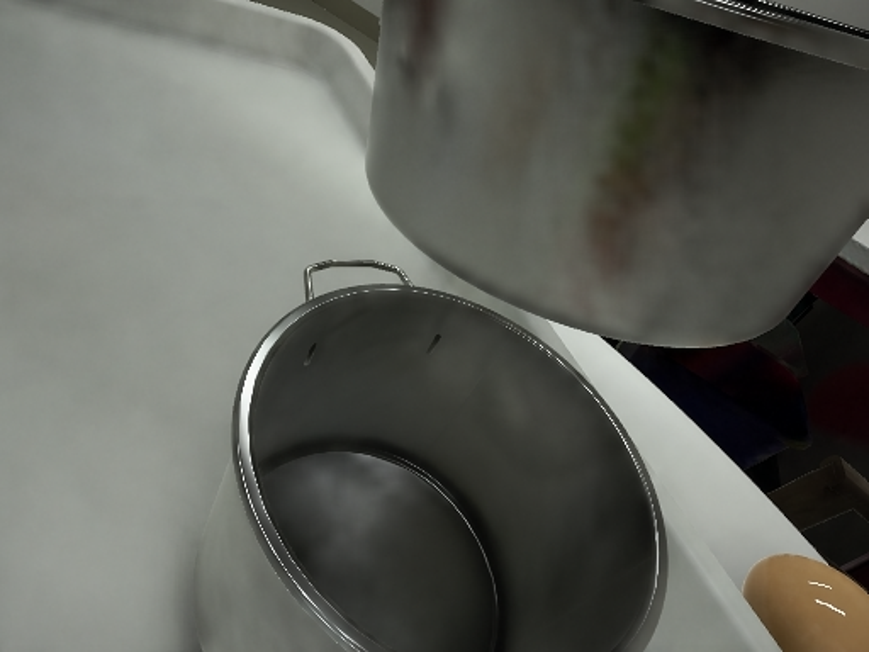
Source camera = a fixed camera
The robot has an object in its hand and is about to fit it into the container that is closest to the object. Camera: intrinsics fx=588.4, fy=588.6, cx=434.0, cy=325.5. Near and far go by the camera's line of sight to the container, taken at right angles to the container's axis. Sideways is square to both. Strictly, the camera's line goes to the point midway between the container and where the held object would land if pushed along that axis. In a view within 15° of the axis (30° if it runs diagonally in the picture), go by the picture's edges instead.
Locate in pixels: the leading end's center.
[568, 222]
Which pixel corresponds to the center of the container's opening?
[472, 444]
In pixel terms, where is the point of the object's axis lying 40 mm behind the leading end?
[656, 9]
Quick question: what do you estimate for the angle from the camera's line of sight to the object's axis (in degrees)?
68.4 degrees
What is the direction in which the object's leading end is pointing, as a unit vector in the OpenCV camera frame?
[-0.23, 0.78, 0.57]
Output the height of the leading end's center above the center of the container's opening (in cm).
4.0 cm
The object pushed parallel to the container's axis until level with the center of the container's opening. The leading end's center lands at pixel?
[478, 350]
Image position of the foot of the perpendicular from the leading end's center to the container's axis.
[582, 310]
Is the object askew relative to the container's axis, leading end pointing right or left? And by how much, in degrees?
Right, 12.5 degrees
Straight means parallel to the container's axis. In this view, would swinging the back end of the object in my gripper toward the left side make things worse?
Yes
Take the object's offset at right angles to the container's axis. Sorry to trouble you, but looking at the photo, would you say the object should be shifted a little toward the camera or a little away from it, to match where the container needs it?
toward
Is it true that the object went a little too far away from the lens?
Yes
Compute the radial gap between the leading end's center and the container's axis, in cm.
2.9 cm
